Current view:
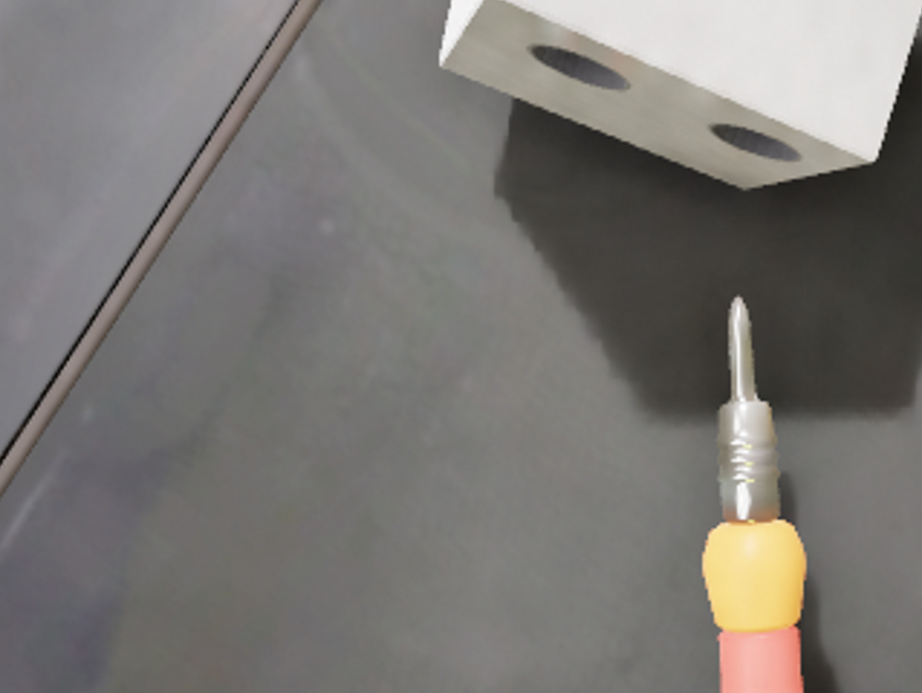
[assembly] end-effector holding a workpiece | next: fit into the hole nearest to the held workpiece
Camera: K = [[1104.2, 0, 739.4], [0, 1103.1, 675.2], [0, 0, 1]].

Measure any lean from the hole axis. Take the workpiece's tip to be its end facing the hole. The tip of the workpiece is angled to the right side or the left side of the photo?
It is angled to the left side.
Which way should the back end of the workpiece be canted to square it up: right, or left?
It should be canted left.
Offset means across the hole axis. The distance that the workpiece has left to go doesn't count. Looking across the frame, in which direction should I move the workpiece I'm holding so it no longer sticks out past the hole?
To the left.
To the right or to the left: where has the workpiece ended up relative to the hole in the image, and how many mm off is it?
To the right, 3.9 mm
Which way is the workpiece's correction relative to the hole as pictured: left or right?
Left
